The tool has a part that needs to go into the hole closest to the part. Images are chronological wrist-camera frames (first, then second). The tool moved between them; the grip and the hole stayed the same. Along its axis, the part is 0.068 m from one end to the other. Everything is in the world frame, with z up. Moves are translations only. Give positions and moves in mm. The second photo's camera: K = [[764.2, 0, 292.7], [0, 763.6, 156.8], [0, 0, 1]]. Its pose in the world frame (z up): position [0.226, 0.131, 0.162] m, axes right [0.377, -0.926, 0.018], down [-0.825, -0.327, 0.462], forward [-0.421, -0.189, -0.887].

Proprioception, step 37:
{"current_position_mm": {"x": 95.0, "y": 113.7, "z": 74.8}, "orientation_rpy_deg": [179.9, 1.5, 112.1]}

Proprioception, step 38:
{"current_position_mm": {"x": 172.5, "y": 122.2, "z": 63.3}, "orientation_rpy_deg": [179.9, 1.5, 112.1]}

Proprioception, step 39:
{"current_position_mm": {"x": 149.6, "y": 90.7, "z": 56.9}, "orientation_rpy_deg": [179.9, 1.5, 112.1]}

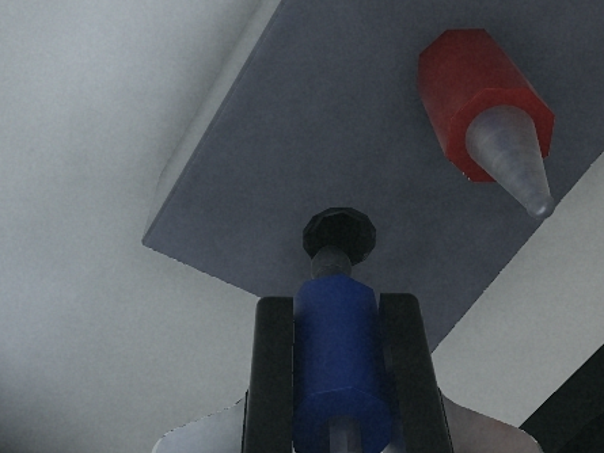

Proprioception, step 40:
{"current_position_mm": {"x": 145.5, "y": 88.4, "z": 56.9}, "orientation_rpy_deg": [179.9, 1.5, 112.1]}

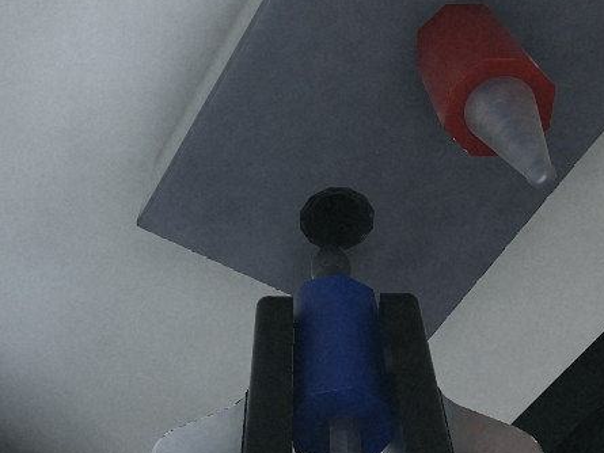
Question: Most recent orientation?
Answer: [179.9, 1.5, 112.1]

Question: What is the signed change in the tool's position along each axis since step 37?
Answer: {"x": 50.5, "y": -25.3, "z": -17.9}

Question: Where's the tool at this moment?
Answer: {"x": 145.5, "y": 88.4, "z": 56.9}

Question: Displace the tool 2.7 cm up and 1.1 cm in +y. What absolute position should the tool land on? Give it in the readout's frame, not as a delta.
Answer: {"x": 145.5, "y": 99.4, "z": 83.9}
